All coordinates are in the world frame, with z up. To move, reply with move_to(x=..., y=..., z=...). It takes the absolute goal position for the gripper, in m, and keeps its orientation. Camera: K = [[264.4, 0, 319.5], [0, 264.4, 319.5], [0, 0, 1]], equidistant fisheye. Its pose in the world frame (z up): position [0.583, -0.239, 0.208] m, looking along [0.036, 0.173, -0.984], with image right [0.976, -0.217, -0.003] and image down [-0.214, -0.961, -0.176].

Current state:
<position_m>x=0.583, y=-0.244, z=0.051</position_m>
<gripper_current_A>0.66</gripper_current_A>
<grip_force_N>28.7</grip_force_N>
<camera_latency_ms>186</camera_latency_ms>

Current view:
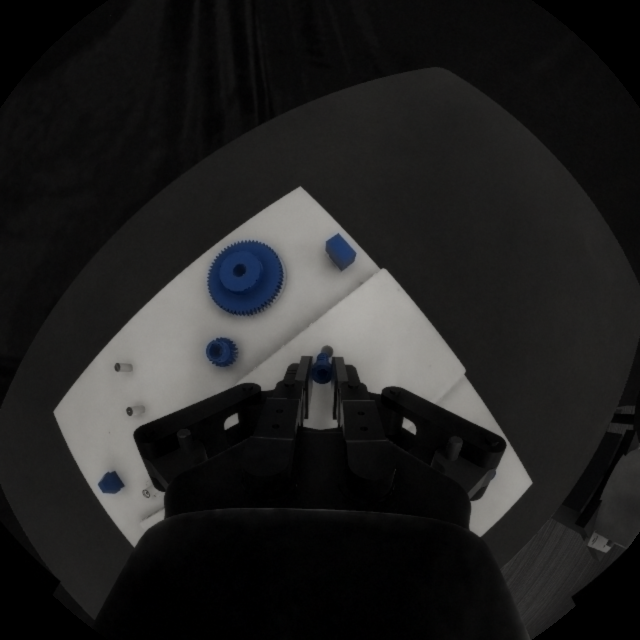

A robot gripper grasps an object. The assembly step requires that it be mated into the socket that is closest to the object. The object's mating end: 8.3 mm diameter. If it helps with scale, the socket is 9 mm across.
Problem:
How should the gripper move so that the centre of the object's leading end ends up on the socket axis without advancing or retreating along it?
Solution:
move_to(x=0.587, y=-0.240, z=0.051)
